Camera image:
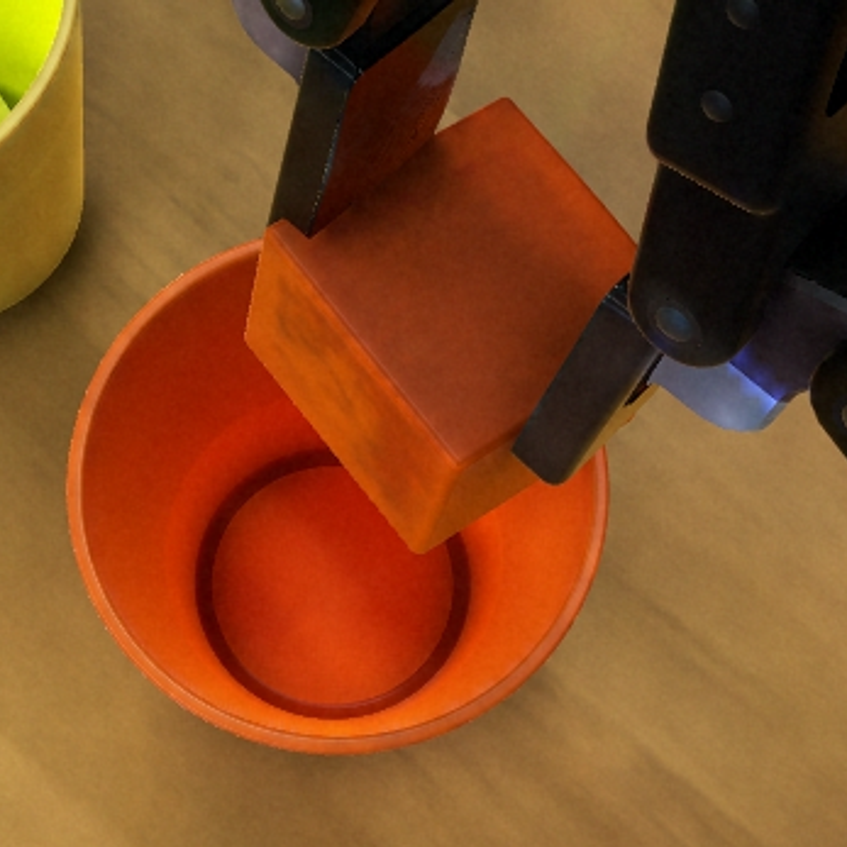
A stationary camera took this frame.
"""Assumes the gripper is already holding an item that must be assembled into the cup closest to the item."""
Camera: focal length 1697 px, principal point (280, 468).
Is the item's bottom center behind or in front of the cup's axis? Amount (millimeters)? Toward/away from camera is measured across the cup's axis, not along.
behind, 9.0 mm

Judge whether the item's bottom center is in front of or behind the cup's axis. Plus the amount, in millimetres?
behind, 9.0 mm

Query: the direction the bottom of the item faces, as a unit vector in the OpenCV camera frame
[-0.12, 0.41, 0.91]

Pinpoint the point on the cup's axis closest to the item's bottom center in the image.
(338, 434)

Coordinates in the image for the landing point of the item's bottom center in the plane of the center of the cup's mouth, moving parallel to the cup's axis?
(426, 431)

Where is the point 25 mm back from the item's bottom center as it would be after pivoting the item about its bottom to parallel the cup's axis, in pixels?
(452, 313)

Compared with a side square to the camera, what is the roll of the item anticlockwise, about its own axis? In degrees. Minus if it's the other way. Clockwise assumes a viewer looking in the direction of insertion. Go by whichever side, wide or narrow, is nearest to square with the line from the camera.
-31

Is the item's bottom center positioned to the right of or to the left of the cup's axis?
right

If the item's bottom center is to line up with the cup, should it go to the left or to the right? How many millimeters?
left, 11.7 mm

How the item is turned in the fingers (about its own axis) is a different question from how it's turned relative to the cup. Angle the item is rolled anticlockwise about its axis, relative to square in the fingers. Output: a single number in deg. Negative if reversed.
-10

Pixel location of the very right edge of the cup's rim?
(592, 514)

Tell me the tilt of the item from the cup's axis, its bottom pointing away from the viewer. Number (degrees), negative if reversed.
-11

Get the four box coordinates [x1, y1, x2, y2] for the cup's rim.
[83, 243, 591, 736]

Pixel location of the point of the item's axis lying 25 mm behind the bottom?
(481, 282)

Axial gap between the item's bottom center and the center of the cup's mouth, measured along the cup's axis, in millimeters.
Unclear from nearly end-on: roughly 16 to 41 mm. A side view would help.

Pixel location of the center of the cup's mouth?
(337, 480)

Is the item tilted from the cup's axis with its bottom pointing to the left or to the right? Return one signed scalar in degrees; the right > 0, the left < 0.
-7

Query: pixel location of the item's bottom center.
(437, 380)

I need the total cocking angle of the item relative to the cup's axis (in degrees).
12°
